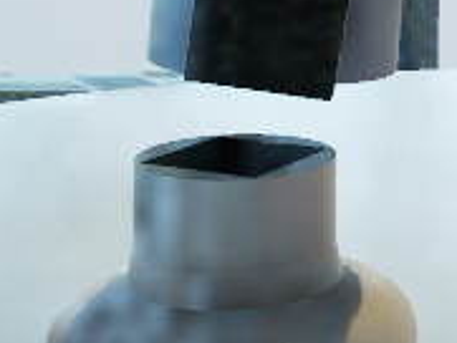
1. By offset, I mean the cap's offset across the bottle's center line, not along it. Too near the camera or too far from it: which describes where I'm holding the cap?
Too far from it.

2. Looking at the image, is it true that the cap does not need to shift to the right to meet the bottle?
Yes

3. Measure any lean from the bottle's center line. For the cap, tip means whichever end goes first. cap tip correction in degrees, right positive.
4

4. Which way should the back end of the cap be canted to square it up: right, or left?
It should be canted left.
